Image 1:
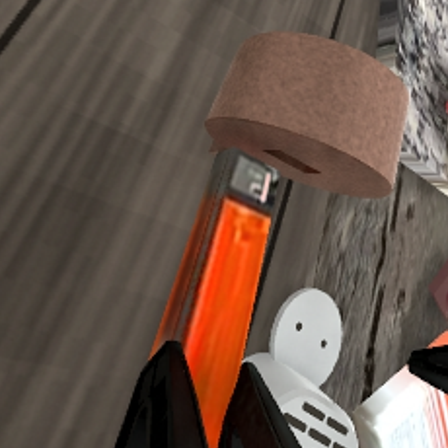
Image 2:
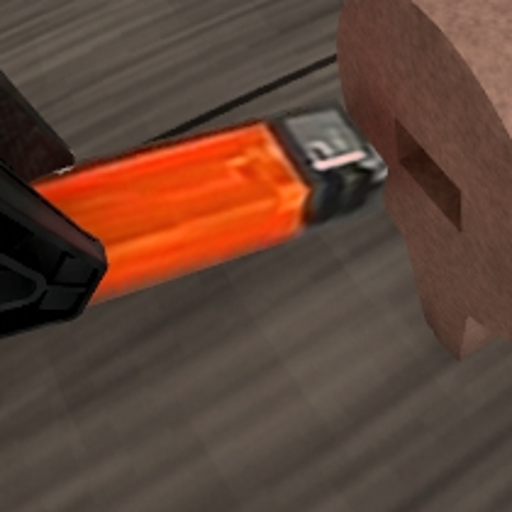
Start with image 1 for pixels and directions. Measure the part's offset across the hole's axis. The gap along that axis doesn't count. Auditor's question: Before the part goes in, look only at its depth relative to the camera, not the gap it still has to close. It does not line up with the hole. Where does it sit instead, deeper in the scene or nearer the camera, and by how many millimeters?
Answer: Nearer the camera, 4.7 mm
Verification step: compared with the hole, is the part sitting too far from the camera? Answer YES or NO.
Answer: NO
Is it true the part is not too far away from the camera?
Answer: Yes
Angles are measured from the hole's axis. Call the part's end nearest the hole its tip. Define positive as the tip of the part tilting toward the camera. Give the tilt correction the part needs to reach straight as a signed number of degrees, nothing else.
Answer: 12
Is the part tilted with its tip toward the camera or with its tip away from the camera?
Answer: It's tilted 12° with its tip away from the camera.
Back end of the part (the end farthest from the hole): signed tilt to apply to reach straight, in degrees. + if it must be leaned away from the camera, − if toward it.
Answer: 12°
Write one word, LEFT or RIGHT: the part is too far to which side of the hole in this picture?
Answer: LEFT
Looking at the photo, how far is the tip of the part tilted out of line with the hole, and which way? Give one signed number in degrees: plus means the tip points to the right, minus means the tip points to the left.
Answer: -6°
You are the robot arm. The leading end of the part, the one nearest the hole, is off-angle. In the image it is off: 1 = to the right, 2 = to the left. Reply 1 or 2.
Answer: 2
